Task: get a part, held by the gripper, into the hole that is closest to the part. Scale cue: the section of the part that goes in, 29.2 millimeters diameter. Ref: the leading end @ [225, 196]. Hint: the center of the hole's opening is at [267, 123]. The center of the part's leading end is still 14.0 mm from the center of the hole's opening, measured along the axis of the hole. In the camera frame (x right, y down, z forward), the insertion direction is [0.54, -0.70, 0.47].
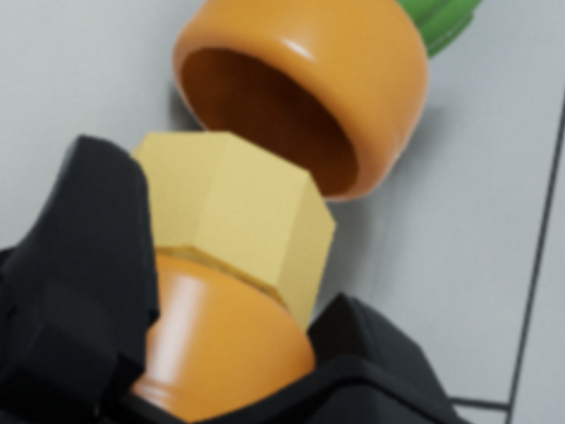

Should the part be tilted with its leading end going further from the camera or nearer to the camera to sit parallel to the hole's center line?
Nearer

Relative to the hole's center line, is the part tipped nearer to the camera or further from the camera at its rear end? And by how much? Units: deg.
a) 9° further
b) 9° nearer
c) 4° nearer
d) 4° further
b

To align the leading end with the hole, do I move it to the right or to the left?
Left

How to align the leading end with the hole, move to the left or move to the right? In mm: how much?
Left, 1 mm

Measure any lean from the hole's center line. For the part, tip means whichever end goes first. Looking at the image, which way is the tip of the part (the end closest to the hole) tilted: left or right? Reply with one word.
left

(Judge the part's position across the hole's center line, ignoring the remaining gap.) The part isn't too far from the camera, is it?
No, it isn't.

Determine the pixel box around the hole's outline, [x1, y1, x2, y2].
[180, 47, 358, 194]

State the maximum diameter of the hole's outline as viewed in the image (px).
212 px

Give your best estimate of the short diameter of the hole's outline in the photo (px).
96 px

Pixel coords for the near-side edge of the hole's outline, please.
[298, 81]

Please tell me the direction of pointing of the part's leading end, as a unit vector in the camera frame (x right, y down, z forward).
[0.26, -0.77, 0.59]

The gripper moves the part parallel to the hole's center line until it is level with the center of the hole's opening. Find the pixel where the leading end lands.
[279, 124]

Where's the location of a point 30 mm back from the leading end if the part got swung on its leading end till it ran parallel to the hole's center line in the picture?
[98, 366]
